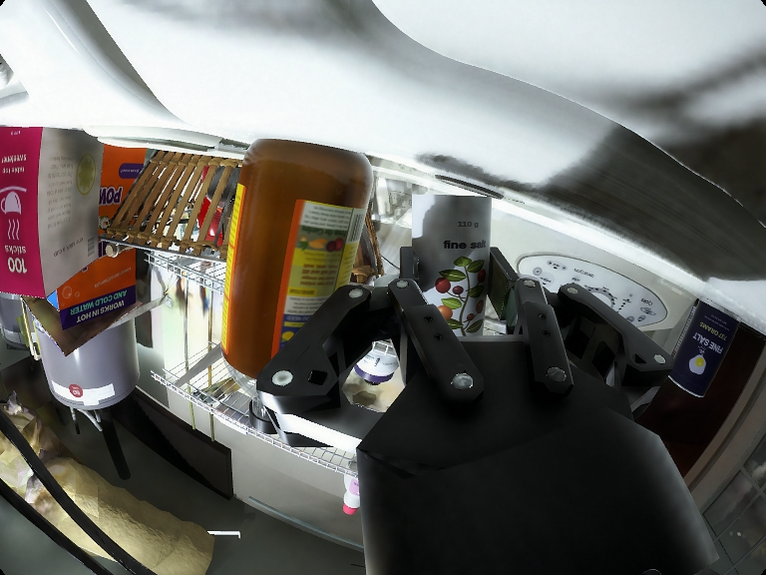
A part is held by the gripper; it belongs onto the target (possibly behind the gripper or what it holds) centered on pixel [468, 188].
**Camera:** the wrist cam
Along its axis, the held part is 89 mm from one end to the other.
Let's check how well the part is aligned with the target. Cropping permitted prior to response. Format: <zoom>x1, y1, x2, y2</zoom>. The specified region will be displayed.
<zoom>310, 100, 590, 380</zoom>
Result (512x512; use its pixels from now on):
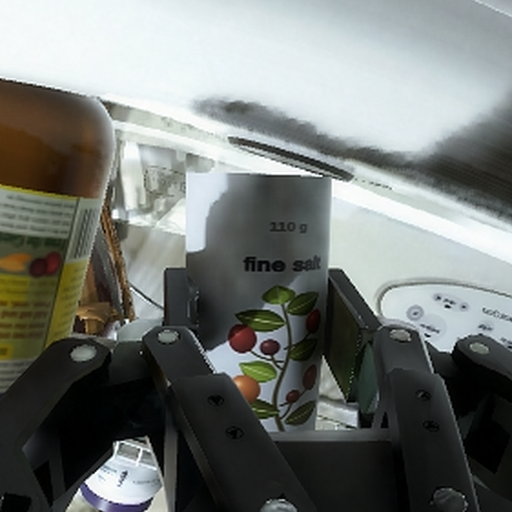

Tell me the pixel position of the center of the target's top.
(289, 161)

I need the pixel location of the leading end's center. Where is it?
(259, 173)

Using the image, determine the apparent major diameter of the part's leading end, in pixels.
147 px

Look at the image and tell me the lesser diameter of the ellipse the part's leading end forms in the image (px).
2 px

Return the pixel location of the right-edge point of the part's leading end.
(331, 176)

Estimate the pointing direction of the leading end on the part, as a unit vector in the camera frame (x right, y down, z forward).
[-0.01, -0.96, -0.28]

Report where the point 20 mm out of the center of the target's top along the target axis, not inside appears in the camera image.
(270, 223)

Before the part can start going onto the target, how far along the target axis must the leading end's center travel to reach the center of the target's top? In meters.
0.0069 m

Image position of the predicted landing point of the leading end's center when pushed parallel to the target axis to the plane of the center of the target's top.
(265, 150)

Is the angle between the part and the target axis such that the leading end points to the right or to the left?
Left

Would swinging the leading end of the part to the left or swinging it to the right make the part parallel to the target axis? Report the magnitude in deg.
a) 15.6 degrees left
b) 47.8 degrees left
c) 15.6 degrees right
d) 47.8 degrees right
c

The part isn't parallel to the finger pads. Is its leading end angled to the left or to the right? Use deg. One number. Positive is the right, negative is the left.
0.2
